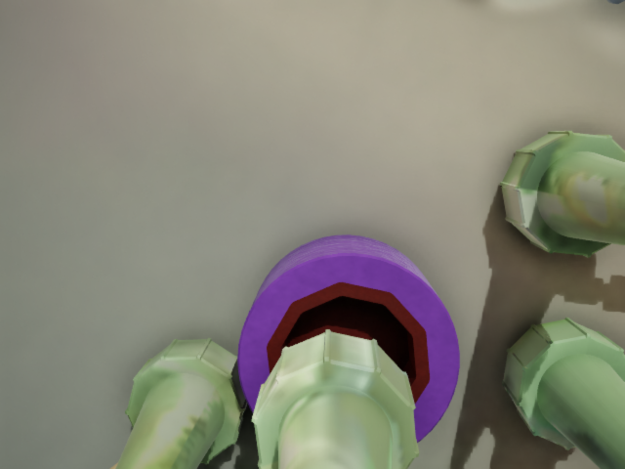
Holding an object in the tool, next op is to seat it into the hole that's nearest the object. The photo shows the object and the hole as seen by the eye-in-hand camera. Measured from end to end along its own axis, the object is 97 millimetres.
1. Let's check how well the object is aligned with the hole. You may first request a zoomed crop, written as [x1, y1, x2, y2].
[250, 179, 540, 469]
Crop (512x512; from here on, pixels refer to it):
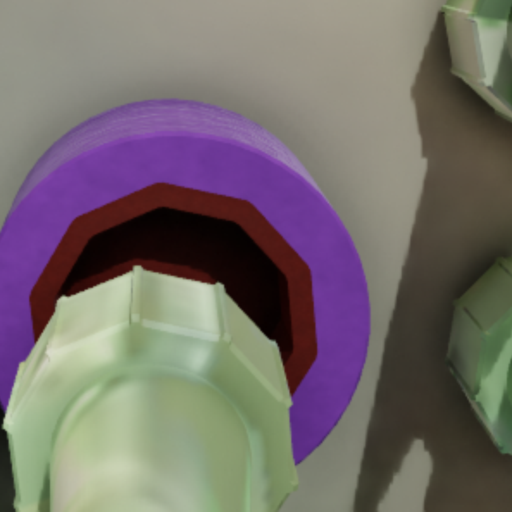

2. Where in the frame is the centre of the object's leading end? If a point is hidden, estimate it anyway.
(151, 391)

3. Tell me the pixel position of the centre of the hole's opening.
(173, 325)

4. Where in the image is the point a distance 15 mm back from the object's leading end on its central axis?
(151, 455)

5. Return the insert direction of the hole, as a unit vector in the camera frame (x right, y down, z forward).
[0.02, -0.15, 0.99]

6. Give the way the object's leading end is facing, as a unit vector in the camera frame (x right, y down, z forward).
[0.04, -0.20, 0.98]

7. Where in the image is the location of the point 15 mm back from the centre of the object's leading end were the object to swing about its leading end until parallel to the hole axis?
(153, 449)

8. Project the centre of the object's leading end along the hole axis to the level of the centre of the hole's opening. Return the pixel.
(149, 336)

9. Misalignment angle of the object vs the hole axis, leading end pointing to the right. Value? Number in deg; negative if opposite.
+1

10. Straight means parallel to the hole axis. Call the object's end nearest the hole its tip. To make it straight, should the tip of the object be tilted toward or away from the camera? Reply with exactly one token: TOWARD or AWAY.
AWAY

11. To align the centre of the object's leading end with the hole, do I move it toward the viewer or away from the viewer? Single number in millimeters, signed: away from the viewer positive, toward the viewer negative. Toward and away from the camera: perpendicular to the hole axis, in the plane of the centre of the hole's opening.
-1

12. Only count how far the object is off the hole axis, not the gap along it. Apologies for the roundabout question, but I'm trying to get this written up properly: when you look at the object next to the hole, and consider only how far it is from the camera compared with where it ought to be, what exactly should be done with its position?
Move it closer to the camera
